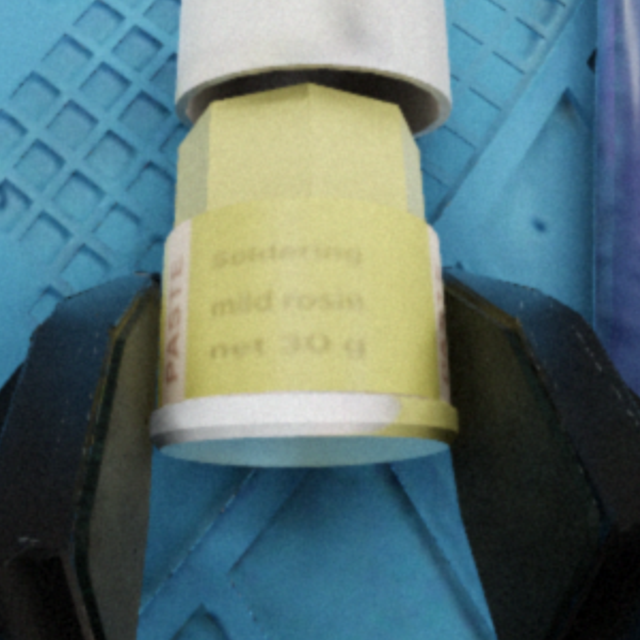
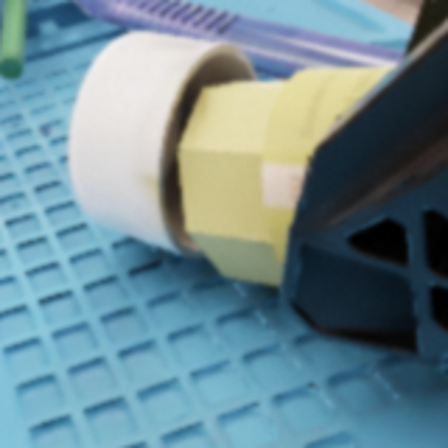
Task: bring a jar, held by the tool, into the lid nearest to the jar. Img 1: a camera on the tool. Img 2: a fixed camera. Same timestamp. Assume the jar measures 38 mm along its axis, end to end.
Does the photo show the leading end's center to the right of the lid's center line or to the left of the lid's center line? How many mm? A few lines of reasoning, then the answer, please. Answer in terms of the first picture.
Leading end at (299, 147), lid at (313, 115)
Gap along the axis ≈ 3.5 mm
Pushed straight in, it lands at (299, 121)
Its miss has a component of 13.6 px left
Scale that way ≈ 7.88 px/mm
Offset = 13.6 / 7.88 = 1.7 mm
=> Left, 1.7 mm
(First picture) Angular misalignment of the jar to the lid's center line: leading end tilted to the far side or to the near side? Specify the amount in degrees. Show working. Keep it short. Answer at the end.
If it were straight, the jar would be seen about 74° from end-on
It's seen about 62° from end-on
Its rear end leans 74 - 62 = 12° to the near side, so its leading end points to the far side
=> Far side, 12°
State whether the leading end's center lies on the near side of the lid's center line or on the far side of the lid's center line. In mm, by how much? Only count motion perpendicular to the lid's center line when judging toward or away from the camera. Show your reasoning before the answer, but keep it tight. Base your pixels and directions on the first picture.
The first picture: leading end at (299, 147), lid at (313, 115)
The second picture: leading end at (233, 174), lid at (215, 150)
Let g be the gap along the axis, d the offset away from the first picture's camera, and s the offset to the right in the first picture
s ≈ -1.7 mm
In the first picture it looks 4.1 mm out along the axis: 0.95 g + 0.32 d = 4.1
In the second picture it looks 3.0 mm across the axis (down is positive): 0.75 d - 0.66 s = 3.0
Solving: g = 3.5 mm, d = 2.5 mm
=> Far side, 2.5 mm
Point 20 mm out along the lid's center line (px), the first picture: (313, 275)
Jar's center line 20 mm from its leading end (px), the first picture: (302, 299)
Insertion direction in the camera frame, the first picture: [0.01, -0.96, 0.28]
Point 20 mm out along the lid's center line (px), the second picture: (342, 182)
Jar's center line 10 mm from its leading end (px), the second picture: (292, 179)
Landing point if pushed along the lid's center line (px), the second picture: (212, 169)
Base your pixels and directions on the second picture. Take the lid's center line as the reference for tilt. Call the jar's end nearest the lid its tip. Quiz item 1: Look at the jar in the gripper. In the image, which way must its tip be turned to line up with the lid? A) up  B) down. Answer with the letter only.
A
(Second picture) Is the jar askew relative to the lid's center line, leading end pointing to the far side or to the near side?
Far side
